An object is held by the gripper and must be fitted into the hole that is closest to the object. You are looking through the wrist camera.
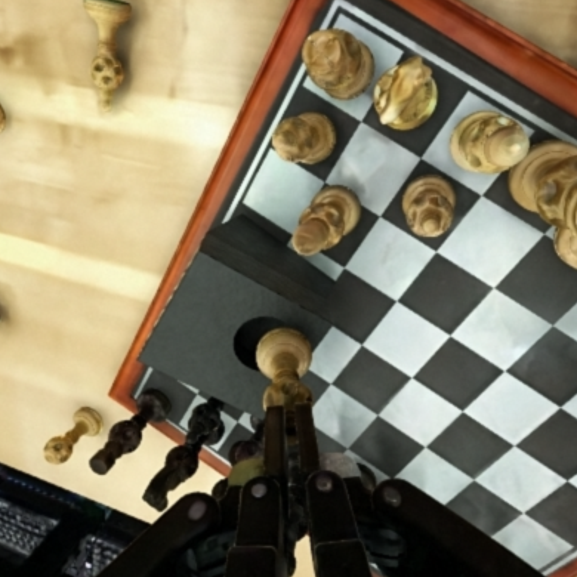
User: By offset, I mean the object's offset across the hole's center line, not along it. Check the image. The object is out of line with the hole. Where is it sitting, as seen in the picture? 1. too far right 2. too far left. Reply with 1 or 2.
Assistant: 1
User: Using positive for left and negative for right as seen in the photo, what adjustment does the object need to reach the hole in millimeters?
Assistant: +9.8 mm
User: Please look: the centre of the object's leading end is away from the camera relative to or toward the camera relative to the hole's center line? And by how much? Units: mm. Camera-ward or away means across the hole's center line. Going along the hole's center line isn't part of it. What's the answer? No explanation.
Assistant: away, 0.5 mm
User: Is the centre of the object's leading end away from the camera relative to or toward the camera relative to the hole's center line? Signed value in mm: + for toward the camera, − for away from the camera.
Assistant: -0.5
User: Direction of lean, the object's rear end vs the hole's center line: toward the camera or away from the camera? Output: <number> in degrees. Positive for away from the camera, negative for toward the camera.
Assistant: -2
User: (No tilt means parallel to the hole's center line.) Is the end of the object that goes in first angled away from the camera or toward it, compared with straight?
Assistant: away
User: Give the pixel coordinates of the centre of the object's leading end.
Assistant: (283, 351)
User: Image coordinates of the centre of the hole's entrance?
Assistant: (264, 344)
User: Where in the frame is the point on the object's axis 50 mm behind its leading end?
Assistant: (287, 410)
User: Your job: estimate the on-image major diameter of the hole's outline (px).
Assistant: 63 px
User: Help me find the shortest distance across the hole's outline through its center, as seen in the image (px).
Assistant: 55 px
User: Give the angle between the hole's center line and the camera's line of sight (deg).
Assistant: 30°
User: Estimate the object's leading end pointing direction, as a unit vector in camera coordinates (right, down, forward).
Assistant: [-0.01, -0.36, 0.93]
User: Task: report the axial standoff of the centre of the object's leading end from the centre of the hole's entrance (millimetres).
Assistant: 6.6 mm
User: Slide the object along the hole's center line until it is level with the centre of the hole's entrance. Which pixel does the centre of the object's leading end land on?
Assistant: (283, 344)
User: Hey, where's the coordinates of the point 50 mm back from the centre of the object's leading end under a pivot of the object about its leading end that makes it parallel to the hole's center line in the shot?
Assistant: (288, 414)
